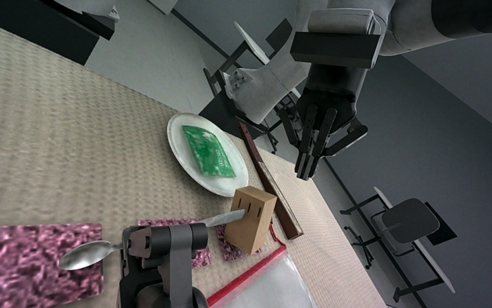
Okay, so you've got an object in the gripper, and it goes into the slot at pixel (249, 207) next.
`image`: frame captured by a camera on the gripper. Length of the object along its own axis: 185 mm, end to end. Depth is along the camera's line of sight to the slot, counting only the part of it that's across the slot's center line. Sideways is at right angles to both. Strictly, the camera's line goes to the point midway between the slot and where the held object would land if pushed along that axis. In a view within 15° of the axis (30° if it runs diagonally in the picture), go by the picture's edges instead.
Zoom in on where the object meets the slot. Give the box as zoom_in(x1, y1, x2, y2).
zoom_in(160, 150, 260, 250)
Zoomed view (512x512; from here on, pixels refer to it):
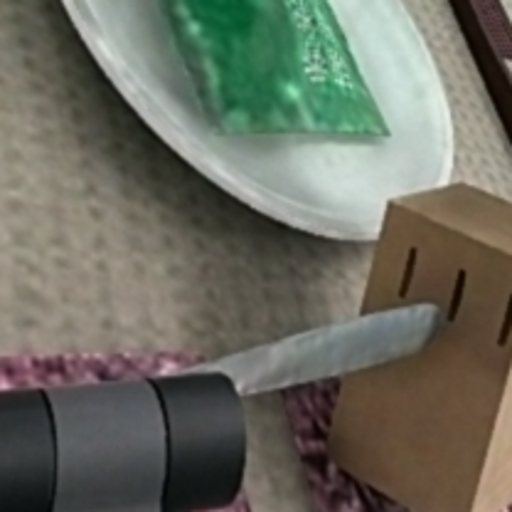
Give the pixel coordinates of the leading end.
(441, 322)
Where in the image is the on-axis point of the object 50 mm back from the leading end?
(293, 361)
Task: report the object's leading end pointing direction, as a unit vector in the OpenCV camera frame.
[0.64, 0.05, 0.77]
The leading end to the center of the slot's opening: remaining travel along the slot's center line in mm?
4.2 mm
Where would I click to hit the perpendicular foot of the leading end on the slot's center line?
(449, 299)
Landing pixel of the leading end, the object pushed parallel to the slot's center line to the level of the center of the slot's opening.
(449, 319)
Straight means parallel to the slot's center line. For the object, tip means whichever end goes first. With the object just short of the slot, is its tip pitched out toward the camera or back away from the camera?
Out toward the camera
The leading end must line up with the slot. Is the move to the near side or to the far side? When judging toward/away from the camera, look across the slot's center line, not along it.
near side
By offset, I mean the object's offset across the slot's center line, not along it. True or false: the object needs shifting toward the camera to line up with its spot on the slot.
True
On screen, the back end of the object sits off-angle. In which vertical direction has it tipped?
Up
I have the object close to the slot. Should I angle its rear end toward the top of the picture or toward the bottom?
Bottom
